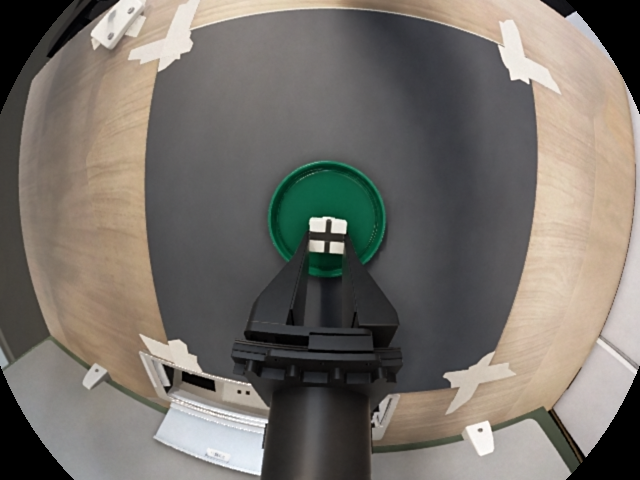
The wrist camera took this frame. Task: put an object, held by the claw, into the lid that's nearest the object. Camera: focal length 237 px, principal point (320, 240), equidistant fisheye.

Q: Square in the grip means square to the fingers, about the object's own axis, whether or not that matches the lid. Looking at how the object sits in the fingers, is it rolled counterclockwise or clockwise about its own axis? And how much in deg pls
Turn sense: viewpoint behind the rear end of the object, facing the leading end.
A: Clockwise, 2°
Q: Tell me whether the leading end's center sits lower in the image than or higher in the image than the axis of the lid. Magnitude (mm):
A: Lower, 7.9 mm
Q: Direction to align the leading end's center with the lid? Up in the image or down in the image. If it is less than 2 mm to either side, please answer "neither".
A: Up
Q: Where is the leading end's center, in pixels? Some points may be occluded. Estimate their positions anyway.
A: (325, 233)
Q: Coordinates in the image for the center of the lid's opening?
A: (326, 221)
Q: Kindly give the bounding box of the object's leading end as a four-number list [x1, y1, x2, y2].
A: [309, 217, 342, 249]
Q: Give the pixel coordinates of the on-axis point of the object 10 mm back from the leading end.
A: (325, 236)
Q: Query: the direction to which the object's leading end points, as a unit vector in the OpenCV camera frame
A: [0.04, -0.22, 0.97]
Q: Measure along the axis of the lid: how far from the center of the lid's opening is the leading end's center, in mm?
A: Unclear when looking along the axis: about 0 to 12 mm. A side view would help.
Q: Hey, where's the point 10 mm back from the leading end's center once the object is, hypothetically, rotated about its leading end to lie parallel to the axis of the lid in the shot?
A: (325, 236)
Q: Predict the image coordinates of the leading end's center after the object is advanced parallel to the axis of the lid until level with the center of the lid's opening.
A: (326, 231)
